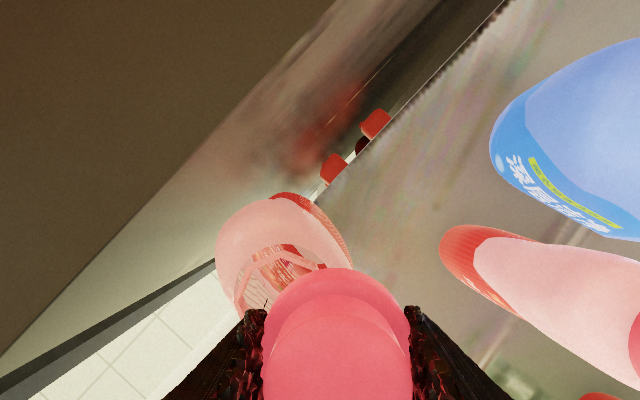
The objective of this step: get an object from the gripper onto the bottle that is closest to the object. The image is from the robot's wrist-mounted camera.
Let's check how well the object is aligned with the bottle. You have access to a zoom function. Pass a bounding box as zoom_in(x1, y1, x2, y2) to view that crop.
zoom_in(170, 60, 510, 400)
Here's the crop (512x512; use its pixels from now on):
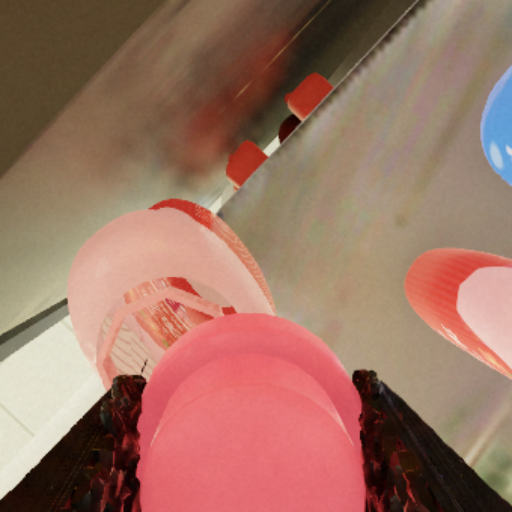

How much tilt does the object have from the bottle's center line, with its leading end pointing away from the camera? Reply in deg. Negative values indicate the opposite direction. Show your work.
Leading end at (249, 421)
20 mm back along its center line: (251, 473)
If it were straight, that would be at (253, 476)
The difference has a component of 2.8 px towards the camera
At about 7.46 px/mm, that's 2.8 / 7.46 = 0.4 mm
Its rear end leans asin(0.4 / 20) = 1° that way, so its leading end points away from the camera
Answer: +1

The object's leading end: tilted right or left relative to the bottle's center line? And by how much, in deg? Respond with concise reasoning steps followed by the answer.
Leading end at (249, 421)
20 mm back along its center line: (251, 473)
If it were straight, that would be at (253, 476)
The difference has a component of 2.9 px left
At about 7.51 px/mm, that's 2.9 / 7.51 = 0.4 mm
Its rear end leans asin(0.4 / 20) = 1° that way, so its leading end points right
Answer: 1 deg right

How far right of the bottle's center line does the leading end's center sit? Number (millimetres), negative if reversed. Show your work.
Leading end at (249, 421), bottle at (167, 363)
Gap along the axis ≈ 26.0 mm
Pushed straight on, it lands at (245, 376)
Its miss has a component of 78.9 px right
Scale that way ≈ 4.75 px/mm
Offset = 78.9 / 4.75 = 16.6 mm
Answer: +16.6

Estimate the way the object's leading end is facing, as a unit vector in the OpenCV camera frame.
[0.03, 0.01, 1.00]

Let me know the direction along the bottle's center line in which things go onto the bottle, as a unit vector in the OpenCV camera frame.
[0.01, -0.01, 1.00]

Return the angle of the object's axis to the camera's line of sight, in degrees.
19

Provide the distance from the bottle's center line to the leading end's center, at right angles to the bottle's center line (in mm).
16.6
